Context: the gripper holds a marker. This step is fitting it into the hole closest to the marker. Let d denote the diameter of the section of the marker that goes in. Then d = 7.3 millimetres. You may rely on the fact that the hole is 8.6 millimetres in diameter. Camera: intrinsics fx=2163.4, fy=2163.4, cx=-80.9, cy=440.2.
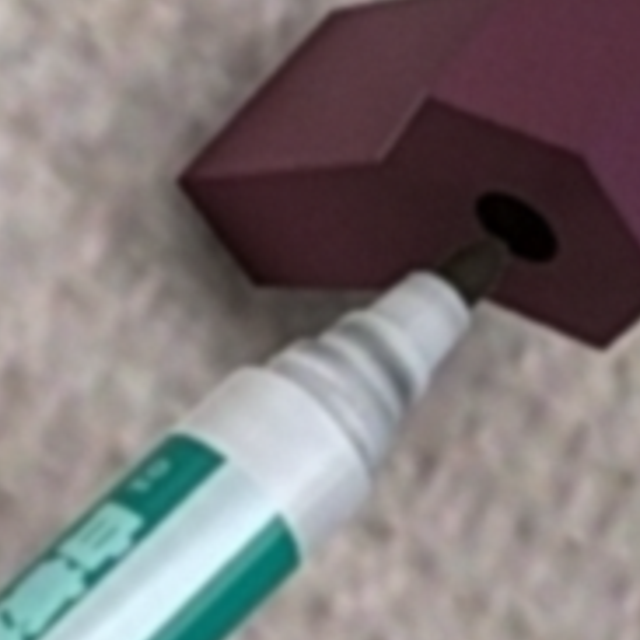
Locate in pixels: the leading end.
(499, 244)
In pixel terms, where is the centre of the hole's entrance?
(516, 227)
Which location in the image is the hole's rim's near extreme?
(532, 208)
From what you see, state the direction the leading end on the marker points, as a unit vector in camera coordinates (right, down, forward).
[0.72, -0.64, 0.27]
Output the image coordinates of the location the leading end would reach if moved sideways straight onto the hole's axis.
(499, 247)
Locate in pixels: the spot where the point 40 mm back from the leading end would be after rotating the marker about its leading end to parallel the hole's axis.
(225, 565)
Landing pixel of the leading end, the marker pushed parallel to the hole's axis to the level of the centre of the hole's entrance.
(516, 224)
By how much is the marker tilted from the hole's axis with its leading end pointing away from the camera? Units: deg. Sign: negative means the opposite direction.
0.2
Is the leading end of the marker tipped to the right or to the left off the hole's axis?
Right
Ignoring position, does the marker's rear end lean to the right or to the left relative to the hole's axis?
Left
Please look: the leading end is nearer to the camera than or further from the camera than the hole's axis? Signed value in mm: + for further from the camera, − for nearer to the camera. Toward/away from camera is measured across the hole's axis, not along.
-0.5
